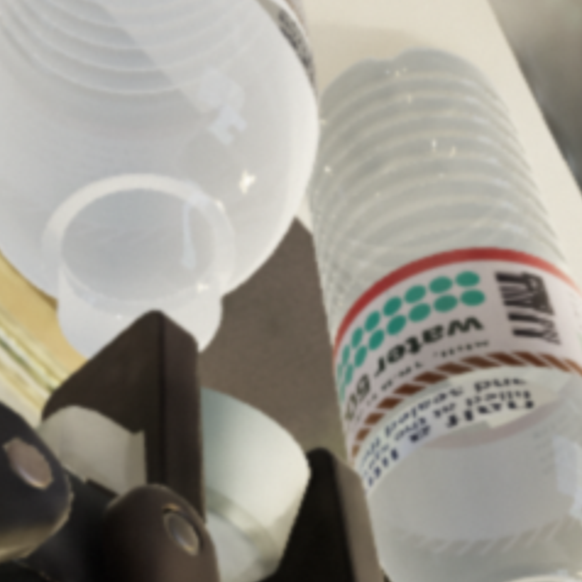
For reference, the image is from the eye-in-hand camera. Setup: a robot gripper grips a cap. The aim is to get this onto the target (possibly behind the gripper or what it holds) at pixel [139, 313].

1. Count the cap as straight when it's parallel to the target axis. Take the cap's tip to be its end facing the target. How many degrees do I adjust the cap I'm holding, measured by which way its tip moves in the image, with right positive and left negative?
-22°

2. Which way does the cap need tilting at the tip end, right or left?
Left

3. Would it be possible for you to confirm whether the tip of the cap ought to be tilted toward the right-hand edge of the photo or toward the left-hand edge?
It ought to be tilted toward the left-hand edge.

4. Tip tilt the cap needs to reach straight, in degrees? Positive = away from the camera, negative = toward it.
+11°

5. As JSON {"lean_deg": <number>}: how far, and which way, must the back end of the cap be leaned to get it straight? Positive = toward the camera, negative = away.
{"lean_deg": 11}

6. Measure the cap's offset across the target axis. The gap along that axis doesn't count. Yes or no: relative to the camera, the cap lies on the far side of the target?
No

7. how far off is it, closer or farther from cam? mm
closer, 2.6 mm

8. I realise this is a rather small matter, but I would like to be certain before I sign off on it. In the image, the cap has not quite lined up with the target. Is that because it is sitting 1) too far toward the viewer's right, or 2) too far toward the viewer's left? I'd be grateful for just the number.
1

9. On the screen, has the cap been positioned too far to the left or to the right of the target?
It has been positioned too far to the right.

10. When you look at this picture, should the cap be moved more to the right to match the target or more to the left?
left
